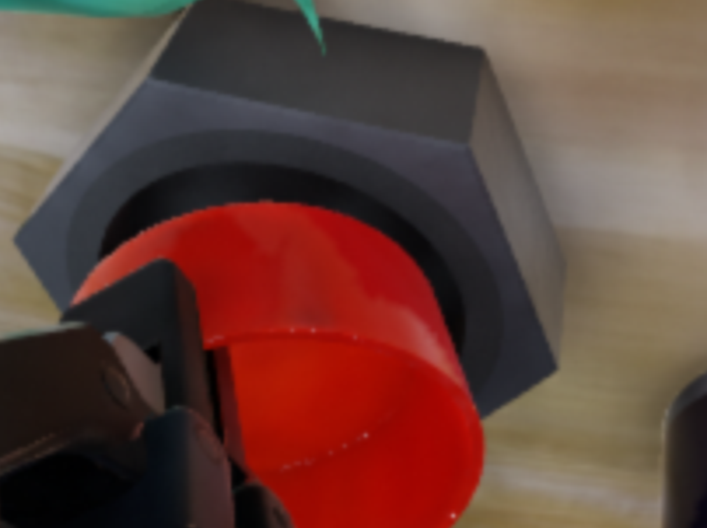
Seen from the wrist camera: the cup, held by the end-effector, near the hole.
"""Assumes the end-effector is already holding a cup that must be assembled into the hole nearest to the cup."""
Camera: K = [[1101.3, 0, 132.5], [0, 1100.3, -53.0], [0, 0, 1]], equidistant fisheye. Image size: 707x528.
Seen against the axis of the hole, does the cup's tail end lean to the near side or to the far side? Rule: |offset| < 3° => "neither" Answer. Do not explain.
Near side
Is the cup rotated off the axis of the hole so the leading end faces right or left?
Left
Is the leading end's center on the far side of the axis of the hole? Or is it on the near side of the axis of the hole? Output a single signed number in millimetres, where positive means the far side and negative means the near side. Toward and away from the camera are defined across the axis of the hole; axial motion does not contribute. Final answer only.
-9
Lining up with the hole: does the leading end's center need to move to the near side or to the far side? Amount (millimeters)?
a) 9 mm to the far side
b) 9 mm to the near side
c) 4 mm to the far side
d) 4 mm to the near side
a
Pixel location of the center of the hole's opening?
(276, 312)
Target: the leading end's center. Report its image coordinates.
(250, 348)
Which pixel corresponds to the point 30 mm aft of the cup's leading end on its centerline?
(262, 467)
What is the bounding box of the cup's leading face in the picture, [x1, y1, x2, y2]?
[62, 197, 435, 469]
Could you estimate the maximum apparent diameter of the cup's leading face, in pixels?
375 px
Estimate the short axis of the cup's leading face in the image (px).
267 px
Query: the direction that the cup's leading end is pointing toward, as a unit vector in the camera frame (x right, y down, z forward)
[0.02, -0.38, 0.93]
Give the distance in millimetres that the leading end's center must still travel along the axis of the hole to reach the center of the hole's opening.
19 mm
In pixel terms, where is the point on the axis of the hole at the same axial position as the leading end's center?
(251, 378)
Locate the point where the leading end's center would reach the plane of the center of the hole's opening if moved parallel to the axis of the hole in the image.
(276, 281)
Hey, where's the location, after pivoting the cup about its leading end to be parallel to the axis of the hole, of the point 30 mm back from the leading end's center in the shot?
(202, 471)
